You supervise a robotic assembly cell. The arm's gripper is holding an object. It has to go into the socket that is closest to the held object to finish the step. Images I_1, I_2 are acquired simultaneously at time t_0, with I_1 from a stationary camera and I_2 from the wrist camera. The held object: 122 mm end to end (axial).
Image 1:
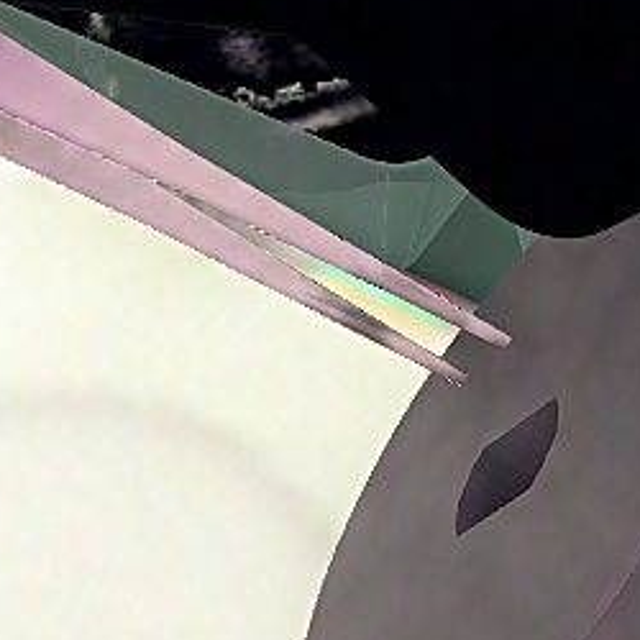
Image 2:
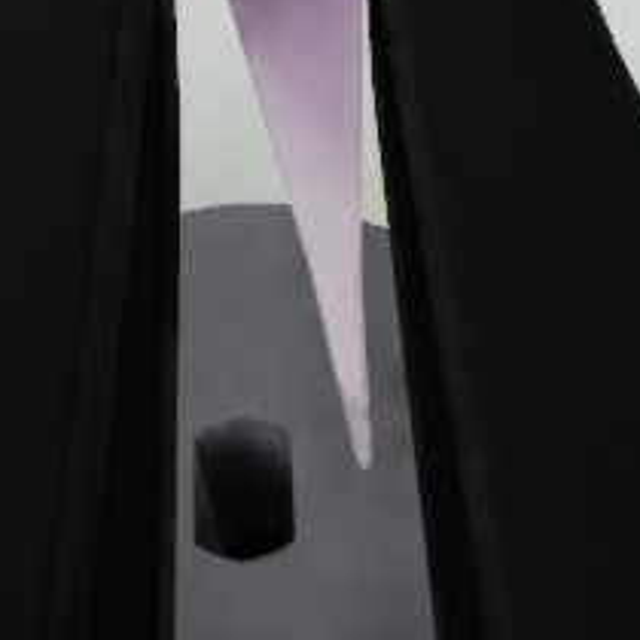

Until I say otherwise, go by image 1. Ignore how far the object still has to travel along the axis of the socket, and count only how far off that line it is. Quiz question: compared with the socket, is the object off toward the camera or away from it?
Away from it
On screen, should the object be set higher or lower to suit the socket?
lower
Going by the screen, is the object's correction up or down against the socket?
The correction is down on the screen.
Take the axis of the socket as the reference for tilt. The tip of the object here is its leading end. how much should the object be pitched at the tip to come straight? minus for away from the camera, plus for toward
-3°
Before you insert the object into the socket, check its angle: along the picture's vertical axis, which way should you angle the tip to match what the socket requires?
Down
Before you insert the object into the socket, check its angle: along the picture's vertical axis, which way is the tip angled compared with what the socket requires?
Up
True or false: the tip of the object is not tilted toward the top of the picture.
False
